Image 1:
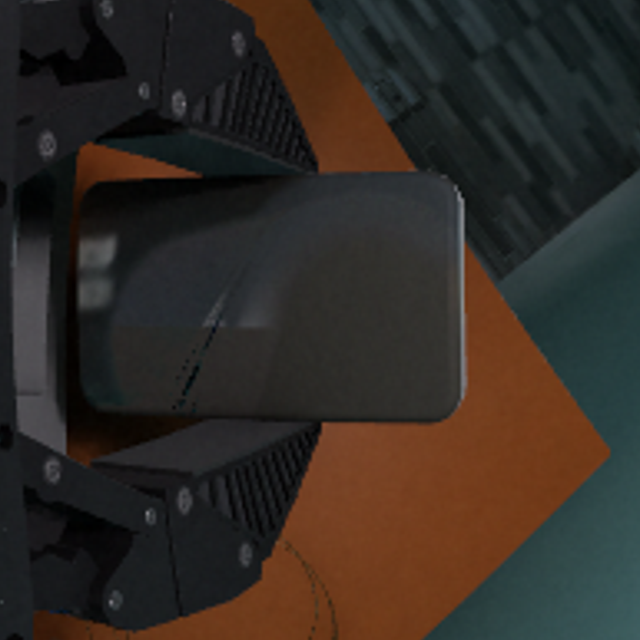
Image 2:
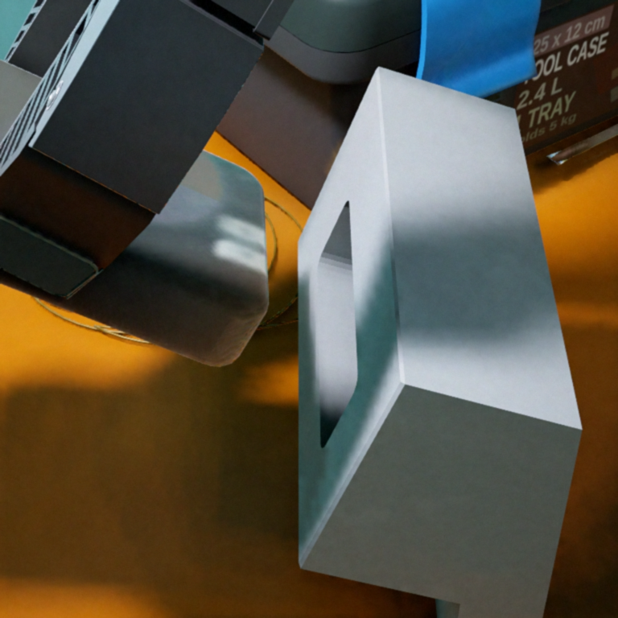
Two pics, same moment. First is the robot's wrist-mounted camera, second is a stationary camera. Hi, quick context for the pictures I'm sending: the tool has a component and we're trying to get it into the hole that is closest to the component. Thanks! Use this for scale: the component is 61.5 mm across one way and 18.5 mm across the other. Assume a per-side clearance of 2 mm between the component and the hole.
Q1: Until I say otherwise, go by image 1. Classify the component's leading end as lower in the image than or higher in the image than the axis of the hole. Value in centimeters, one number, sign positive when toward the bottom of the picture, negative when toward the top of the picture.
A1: 0.5

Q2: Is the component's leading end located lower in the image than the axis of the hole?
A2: Yes

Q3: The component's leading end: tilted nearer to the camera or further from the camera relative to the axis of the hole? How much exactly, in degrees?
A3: 9° further

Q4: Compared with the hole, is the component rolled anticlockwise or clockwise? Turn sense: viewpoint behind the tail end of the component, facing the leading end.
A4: Anticlockwise

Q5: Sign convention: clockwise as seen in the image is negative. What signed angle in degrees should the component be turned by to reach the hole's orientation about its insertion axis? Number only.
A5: -7

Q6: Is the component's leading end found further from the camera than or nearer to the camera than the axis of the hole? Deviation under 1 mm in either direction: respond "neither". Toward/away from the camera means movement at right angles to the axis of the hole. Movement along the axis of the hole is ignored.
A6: Nearer

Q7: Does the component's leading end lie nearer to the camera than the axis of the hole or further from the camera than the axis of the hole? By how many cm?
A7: 0.3 cm nearer
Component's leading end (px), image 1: [90, 296]
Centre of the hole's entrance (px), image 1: [31, 278]
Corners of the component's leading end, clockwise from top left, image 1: [76, 192], [107, 199], [109, 392], [77, 400]
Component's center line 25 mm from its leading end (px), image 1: [167, 297]
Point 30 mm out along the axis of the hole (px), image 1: [123, 279]
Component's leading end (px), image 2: [252, 271]
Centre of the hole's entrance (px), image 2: [335, 317]
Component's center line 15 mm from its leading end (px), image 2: [192, 246]
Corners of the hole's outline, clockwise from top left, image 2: [349, 194], [358, 384], [320, 454], [317, 262]
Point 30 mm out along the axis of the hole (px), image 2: [210, 284]
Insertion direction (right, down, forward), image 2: [0.94, 0.25, 0.23]
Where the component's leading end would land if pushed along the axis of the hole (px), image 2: [339, 294]
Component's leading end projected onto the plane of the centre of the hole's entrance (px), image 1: [26, 295]

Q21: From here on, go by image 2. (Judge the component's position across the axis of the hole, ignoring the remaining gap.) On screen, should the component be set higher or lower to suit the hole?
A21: lower

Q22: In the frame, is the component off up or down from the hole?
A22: up
